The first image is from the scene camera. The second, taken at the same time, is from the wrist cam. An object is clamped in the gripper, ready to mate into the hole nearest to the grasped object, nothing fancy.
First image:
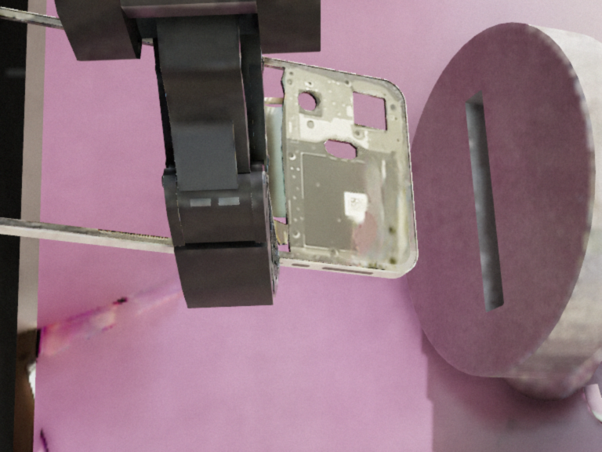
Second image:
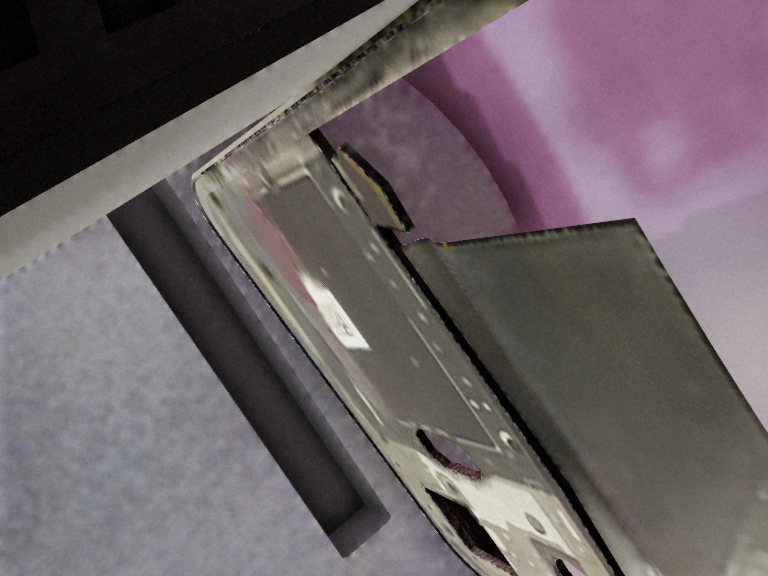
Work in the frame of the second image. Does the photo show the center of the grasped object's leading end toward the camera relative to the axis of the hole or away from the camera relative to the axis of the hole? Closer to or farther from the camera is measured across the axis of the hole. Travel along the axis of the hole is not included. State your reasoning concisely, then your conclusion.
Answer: The second image: leading end at (348,381), hole at (247,361)
The first image: leading end at (408,178), hole at (483,199)
Let g be the gap along the axis, d the offset away from the second image's camera, and s the offset downward in the second image
s ≈ 1.3 mm
In the second image it looks 15.4 mm out along the axis: 0.24 g + 0.97 d - 0.02 s = 15.4
In the first image it looks 27.5 mm out along the axis: 0.85 g + 0.49 d - 0.18 s = 27.5
Solving: g = 27.4 mm, d = 9.1 mm
Answer: Away
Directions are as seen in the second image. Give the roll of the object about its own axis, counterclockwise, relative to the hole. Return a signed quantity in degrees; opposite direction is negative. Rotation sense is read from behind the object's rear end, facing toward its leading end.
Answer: +4
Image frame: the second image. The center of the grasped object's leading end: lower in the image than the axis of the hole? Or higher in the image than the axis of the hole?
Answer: Lower
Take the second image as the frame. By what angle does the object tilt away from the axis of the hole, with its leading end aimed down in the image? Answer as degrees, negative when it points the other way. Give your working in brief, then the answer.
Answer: Leading end at (348,381)
50 mm back along its center line: (544,424)
If it were straight, that would be at (537,406)
The difference has a component of 17.1 px down in the image
At about 10.58 px/mm, that's 17.1 / 10.58 = 1.6 mm
Its rear end leans asin(1.6 / 50) = 2° that way, so its leading end points up in the image
Answer: -2
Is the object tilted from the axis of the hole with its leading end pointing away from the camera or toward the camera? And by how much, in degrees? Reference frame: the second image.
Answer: 1° toward
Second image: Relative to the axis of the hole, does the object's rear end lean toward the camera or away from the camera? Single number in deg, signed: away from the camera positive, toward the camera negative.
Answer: +1
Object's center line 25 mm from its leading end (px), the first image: (346,169)
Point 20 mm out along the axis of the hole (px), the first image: (435,193)
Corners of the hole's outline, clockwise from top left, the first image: (464,102), (481,89), (504,304), (485,312)
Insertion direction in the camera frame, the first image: [0.92, 0.08, 0.39]
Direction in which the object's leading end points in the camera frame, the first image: [0.92, 0.12, 0.38]
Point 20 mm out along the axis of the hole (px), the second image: (279,364)
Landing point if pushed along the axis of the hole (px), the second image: (295,373)
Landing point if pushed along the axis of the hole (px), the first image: (473,186)
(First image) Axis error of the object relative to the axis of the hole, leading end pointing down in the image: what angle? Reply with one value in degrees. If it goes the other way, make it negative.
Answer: +2
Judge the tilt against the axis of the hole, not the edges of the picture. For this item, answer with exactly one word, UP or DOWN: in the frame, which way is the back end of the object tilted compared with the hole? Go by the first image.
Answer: UP
